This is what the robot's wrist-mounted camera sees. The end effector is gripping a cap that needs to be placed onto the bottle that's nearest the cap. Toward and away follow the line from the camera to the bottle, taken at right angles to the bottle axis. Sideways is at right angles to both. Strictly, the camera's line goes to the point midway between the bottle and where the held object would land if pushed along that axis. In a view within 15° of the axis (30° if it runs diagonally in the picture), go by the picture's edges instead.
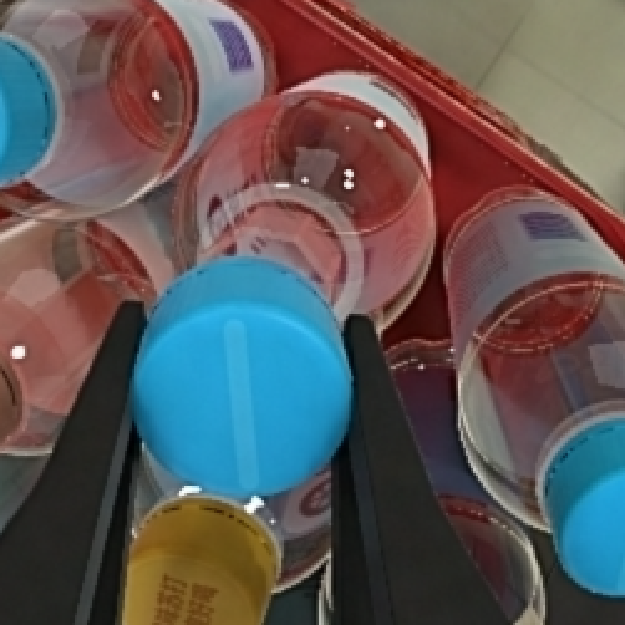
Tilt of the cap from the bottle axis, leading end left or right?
left
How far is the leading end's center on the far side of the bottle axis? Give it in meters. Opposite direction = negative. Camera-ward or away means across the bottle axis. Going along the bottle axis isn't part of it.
+0.004
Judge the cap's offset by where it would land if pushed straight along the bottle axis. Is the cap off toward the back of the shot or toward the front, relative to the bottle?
Toward the back
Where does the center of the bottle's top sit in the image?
(262, 294)
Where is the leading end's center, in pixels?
(242, 351)
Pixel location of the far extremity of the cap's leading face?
(197, 428)
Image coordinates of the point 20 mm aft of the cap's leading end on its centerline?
(241, 406)
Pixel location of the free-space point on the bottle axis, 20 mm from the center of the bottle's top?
(238, 333)
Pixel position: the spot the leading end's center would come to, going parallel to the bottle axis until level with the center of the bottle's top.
(261, 317)
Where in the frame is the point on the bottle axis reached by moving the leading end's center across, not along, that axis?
(242, 326)
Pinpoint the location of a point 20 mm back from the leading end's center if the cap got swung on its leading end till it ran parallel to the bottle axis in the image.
(212, 403)
